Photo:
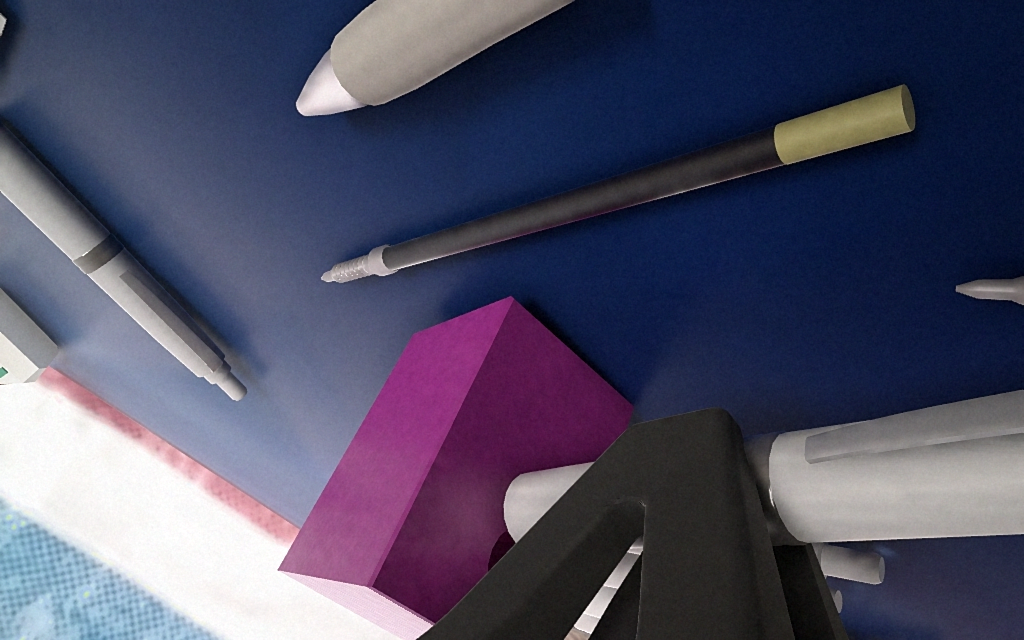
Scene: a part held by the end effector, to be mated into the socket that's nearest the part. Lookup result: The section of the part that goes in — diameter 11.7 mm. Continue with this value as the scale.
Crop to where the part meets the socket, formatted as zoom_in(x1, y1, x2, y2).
zoom_in(370, 340, 670, 640)
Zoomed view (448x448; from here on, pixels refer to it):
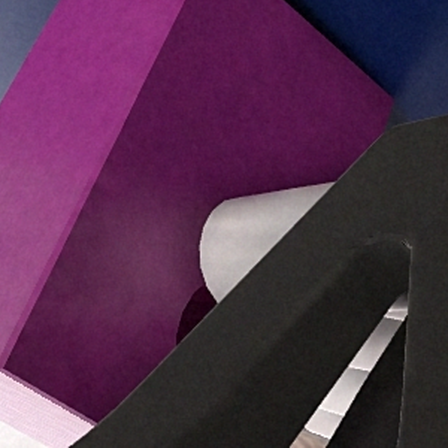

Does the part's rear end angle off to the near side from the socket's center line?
no
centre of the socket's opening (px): (228, 342)
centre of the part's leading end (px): (241, 255)
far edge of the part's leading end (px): (281, 259)
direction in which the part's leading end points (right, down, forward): [-0.66, 0.27, 0.70]
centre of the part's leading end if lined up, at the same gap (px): (242, 344)
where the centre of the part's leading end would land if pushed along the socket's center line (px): (228, 255)
